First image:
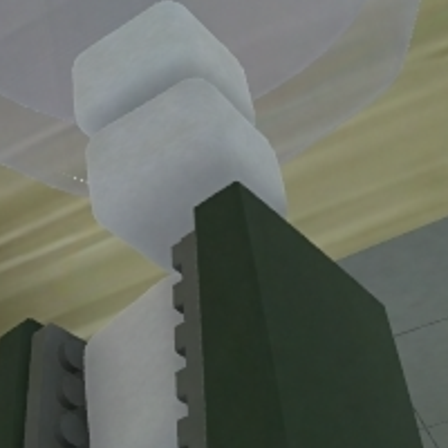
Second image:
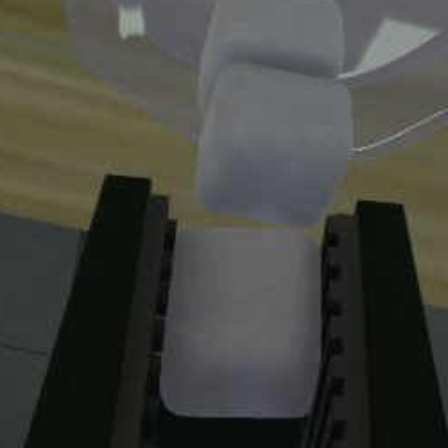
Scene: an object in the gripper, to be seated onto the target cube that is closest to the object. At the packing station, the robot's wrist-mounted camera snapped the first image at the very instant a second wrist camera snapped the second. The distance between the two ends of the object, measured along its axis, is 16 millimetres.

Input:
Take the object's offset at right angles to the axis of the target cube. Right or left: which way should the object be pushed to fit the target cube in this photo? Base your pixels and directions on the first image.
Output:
It should be pushed to the right.
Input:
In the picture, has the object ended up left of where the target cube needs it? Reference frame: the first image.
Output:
Yes
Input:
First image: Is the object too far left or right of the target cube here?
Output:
left
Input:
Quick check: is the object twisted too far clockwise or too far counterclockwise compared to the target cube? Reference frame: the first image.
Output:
counterclockwise
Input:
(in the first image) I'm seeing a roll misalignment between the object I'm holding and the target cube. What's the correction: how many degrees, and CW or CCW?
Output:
17° CW
